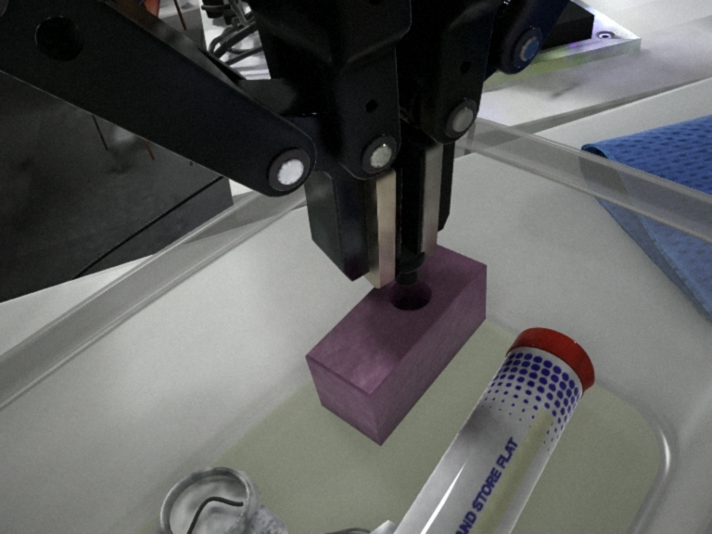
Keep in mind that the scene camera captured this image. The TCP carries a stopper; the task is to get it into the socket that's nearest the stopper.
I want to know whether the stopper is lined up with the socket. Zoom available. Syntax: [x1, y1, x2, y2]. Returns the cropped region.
[340, 210, 470, 340]
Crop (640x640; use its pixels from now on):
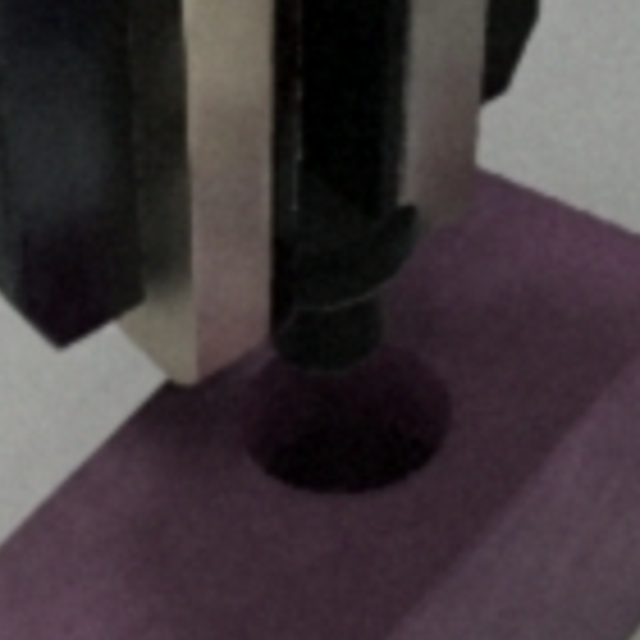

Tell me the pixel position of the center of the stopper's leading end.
(328, 338)

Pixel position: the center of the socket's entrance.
(344, 412)

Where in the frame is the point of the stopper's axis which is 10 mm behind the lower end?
(310, 206)

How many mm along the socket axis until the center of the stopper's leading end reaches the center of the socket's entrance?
2.0 mm

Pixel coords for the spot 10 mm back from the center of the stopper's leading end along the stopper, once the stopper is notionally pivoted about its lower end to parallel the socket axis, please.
(312, 197)

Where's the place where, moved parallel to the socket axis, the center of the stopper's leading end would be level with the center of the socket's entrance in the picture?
(331, 364)

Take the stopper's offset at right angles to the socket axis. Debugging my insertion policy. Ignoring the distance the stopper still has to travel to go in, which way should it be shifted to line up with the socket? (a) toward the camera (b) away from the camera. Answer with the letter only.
a

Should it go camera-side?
Yes.

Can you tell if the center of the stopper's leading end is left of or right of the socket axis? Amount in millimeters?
0.3 mm left

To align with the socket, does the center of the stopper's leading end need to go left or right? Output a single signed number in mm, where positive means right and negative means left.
0.3
